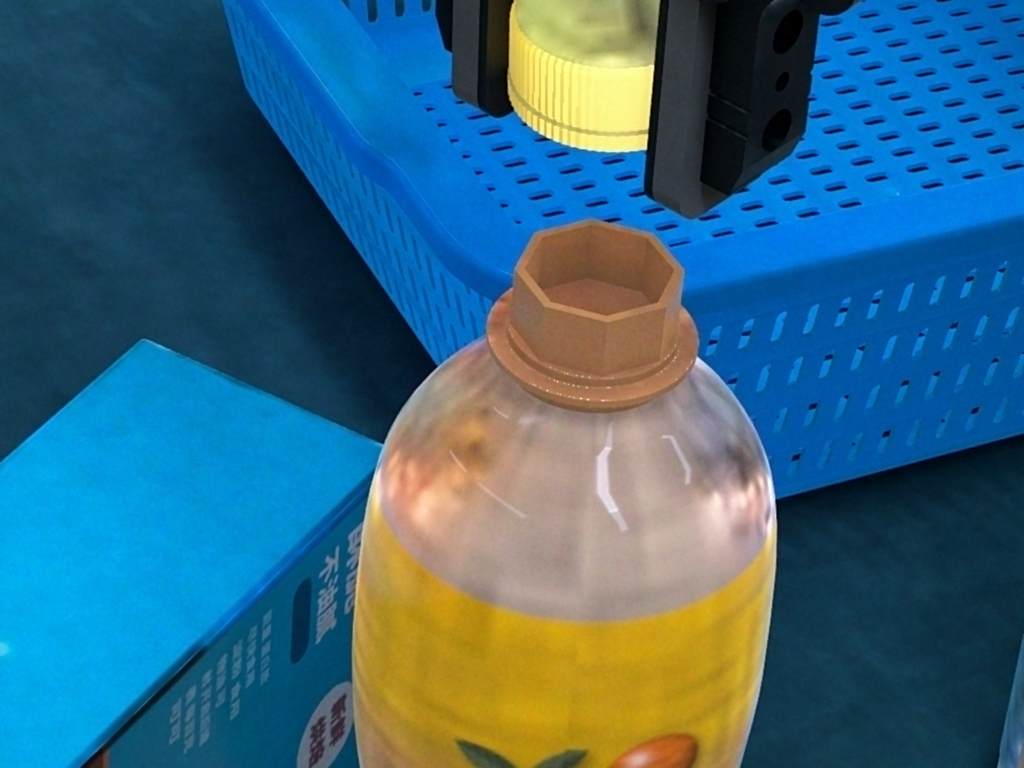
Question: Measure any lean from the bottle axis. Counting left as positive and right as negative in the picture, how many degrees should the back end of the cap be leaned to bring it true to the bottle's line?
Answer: -4°
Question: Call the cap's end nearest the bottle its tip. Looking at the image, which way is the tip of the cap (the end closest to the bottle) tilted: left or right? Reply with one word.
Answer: right
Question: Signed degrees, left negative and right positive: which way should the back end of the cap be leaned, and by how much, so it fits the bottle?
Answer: +4°
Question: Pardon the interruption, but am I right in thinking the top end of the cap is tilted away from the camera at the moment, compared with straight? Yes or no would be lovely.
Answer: No
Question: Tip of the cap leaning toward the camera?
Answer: No
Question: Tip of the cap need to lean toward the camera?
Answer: Yes
